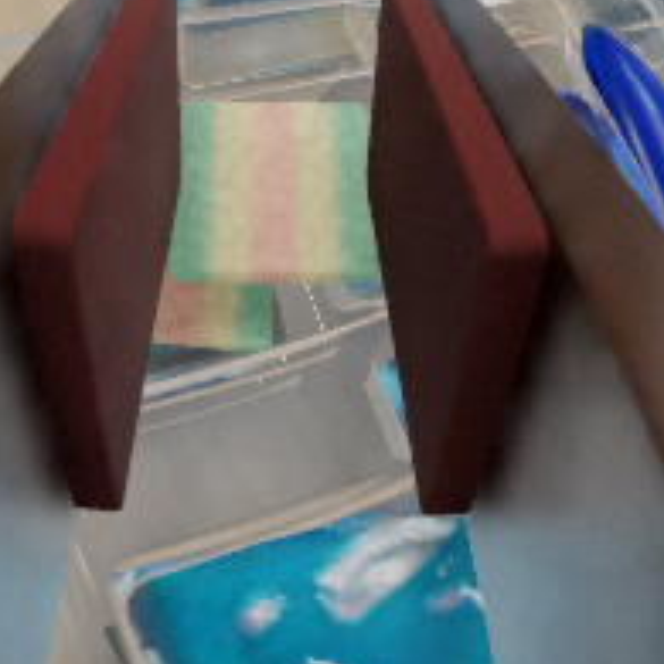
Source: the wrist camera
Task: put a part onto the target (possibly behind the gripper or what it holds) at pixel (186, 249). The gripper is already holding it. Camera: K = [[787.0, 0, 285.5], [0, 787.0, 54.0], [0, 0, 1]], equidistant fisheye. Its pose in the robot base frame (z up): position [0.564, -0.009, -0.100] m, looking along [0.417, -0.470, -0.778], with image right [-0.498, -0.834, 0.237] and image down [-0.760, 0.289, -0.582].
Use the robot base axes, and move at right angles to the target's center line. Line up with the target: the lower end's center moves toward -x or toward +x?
+x
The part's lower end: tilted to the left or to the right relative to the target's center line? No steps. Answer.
right
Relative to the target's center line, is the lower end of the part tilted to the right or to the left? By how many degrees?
right, 13.0 degrees
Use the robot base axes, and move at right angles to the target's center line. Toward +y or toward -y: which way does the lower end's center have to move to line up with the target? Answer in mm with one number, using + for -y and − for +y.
-8.0
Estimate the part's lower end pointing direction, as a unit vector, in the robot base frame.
[-0.20, -0.11, -0.97]
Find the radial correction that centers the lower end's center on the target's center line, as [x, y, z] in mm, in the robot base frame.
[1.5, 8.0, 0.0]
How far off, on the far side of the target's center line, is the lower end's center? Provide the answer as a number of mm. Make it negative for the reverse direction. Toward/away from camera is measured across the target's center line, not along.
5.2
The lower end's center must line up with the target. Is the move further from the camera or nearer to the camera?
nearer
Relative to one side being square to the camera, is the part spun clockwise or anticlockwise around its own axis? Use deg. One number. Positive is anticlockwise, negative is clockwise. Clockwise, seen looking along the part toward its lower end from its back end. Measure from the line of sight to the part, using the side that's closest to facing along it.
2.9
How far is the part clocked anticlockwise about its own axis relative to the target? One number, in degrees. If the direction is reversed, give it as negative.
1.2
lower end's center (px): [273, 194]
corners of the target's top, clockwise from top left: [107, 153], [278, 177], [274, 349], [83, 328]
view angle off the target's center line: 23.1 degrees
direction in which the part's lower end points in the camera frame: [-0.04, 0.69, 0.73]
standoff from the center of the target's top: 10.6 mm
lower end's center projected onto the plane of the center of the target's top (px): [253, 233]
